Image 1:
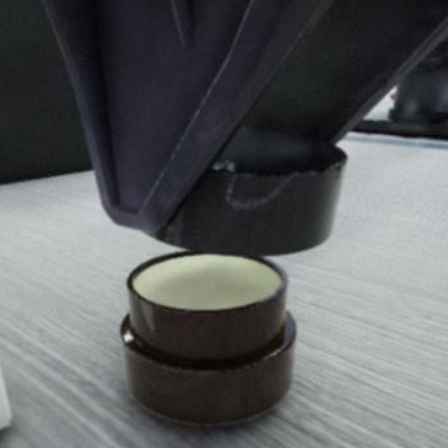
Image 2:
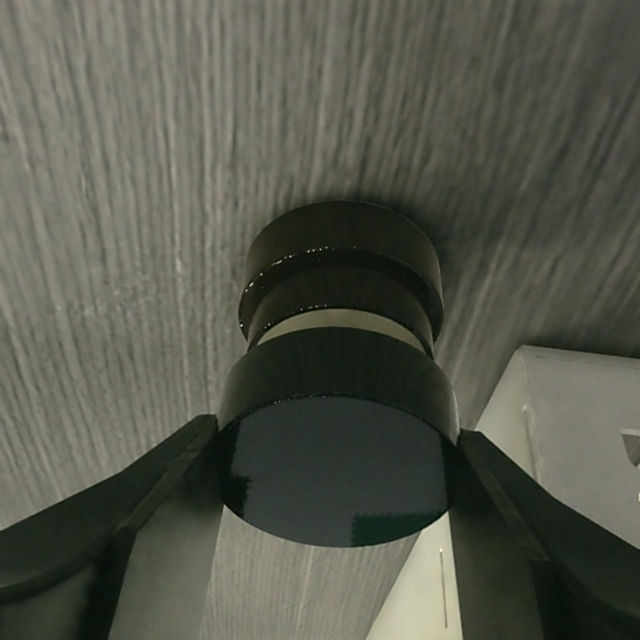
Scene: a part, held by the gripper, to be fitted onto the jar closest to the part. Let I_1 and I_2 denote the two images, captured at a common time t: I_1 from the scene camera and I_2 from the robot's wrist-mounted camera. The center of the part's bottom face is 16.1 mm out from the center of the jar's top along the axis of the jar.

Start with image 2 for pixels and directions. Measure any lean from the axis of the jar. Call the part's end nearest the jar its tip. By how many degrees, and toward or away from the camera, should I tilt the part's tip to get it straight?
5 degrees, toward the camera.

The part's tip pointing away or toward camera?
away

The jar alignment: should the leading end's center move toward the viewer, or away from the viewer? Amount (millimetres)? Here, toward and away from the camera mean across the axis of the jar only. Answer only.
Away, 7.0 mm

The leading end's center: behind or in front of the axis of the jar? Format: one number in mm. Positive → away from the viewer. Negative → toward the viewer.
-7.0
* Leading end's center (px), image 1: x=230, y=217
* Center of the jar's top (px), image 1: x=206, y=276
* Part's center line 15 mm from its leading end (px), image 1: x=236, y=148
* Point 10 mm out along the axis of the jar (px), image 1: x=205, y=237
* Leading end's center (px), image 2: x=337, y=412
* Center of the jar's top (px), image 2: x=339, y=369
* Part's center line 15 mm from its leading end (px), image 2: x=334, y=476
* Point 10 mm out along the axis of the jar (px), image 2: x=338, y=407
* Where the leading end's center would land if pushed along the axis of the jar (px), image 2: x=339, y=347
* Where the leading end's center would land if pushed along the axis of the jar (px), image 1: x=229, y=282
